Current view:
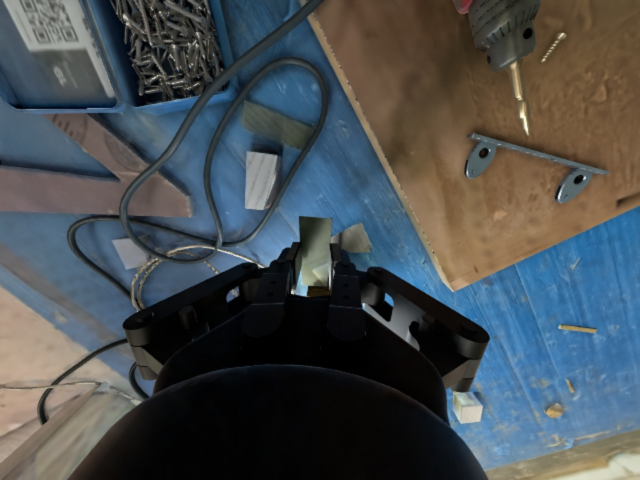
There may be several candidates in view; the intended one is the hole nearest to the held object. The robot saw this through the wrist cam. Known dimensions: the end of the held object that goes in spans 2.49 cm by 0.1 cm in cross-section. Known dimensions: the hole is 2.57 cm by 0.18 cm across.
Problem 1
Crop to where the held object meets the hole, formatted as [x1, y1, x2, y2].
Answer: [260, 200, 380, 320]
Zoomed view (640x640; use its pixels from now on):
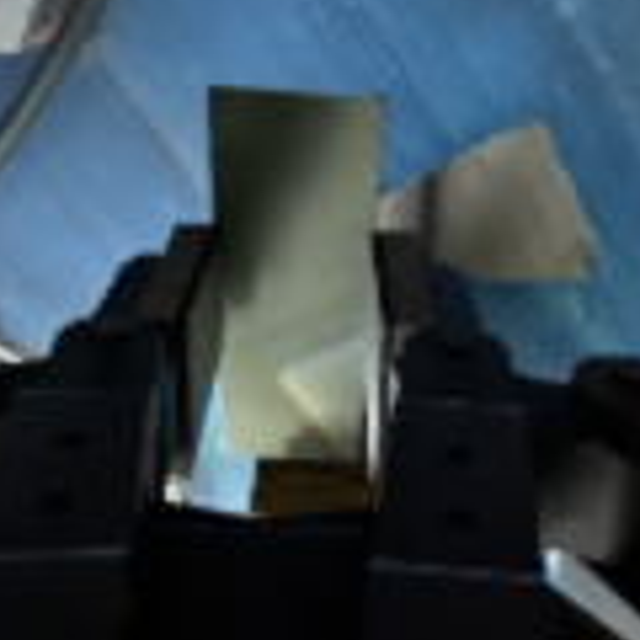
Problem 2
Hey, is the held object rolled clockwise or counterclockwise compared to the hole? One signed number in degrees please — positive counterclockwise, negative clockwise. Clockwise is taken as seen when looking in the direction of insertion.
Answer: -1.1
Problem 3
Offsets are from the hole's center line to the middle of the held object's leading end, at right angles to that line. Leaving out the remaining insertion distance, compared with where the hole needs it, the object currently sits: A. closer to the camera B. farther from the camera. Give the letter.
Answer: B
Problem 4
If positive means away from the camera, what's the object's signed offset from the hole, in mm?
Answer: +2.5 mm
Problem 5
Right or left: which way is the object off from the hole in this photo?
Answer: It's off to the left.
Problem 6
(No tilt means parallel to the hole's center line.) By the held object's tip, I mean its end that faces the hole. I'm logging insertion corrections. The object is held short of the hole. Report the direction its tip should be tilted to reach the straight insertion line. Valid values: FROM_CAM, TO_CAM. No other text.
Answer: TO_CAM
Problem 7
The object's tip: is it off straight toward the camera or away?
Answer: Away, by 11.9°.
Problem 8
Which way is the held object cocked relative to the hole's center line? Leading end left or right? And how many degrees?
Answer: Left, 0.6°
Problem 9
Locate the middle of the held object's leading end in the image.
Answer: (289, 458)
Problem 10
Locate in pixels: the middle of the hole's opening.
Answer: (354, 480)
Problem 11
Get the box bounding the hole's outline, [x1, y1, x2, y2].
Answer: [280, 474, 429, 486]
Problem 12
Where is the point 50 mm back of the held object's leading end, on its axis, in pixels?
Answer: (295, 214)
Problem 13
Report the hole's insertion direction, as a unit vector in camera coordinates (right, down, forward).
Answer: [-0.02, 0.94, 0.33]
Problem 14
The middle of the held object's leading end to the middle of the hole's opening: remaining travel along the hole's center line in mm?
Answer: 2.3 mm
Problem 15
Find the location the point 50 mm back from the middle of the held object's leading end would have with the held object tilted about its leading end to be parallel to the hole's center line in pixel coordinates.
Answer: (294, 186)
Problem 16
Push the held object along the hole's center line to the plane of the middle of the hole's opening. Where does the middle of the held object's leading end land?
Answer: (289, 470)
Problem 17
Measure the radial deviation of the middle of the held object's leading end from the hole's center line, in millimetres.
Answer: 11.7 mm
